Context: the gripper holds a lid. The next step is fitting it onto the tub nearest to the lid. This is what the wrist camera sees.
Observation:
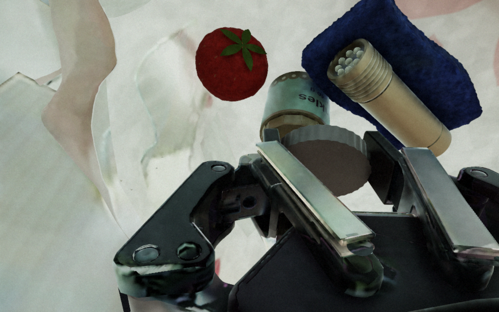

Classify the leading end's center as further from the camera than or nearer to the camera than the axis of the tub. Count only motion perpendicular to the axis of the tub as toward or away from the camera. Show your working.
Leading end at (320, 157), tub at (292, 145)
Gap along the axis ≈ 29.8 mm
Pushed straight on, it lands at (322, 117)
Its miss has a component of 29.8 px nearer to the camera
Scale that way ≈ 1.12 px/mm
Offset = 29.8 / 1.12 = 26.6 mm
So: Nearer
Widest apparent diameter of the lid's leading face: 96 px
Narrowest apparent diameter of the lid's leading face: 59 px
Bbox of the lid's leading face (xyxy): [274, 124, 370, 183]
